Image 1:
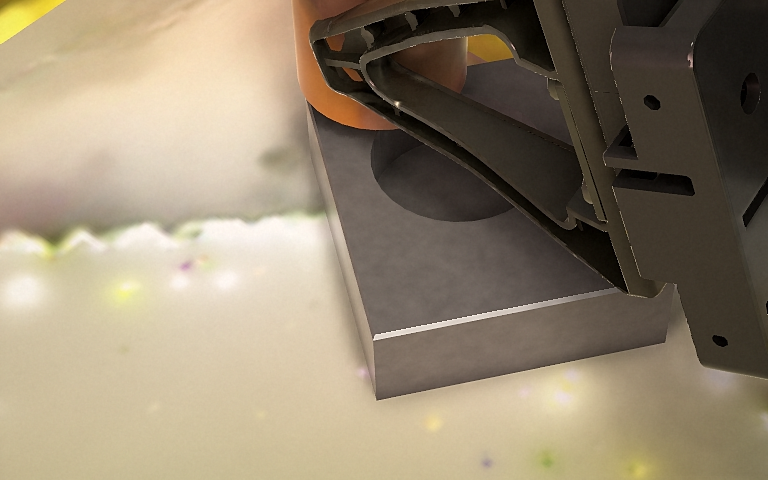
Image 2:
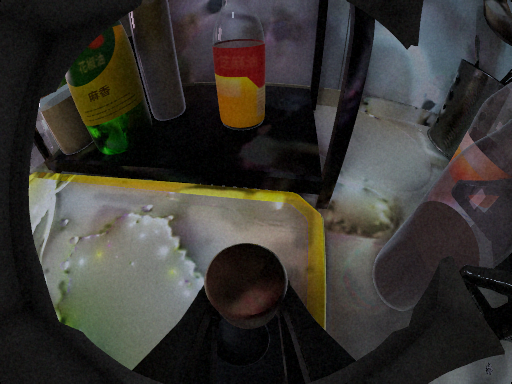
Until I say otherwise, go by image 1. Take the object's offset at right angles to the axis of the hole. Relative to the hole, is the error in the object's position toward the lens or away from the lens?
Away from the lens

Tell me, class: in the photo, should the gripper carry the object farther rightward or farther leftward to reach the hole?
It should carry it farther rightward.

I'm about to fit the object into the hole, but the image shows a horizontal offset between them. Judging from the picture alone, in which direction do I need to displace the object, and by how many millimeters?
Right, 14.8 mm.

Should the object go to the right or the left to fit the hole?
It should go to the right.
